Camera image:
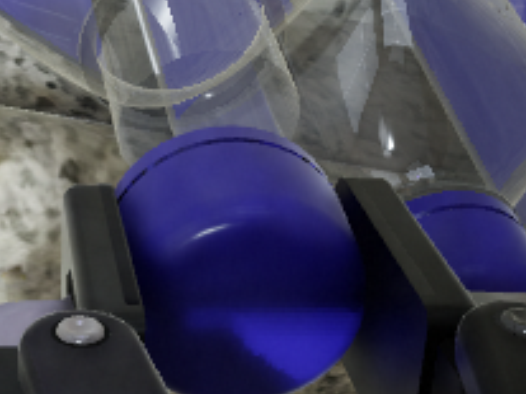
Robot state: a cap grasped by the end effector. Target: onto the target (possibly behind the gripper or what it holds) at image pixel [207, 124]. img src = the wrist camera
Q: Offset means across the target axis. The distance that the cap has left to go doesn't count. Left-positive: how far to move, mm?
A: -2.7 mm

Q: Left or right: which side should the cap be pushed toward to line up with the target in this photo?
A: right

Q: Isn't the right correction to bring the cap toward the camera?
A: Yes

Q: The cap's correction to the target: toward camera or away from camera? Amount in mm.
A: Toward camera, 3.0 mm.

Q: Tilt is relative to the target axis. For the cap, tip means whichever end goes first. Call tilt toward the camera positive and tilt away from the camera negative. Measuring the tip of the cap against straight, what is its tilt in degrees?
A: -11.6°
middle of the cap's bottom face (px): (218, 228)
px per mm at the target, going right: 7.3
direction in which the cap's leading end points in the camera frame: [-0.01, -0.50, 0.87]
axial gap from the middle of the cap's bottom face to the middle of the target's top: 17.0 mm
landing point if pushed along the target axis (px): (194, 145)
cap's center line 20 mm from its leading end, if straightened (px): (252, 343)
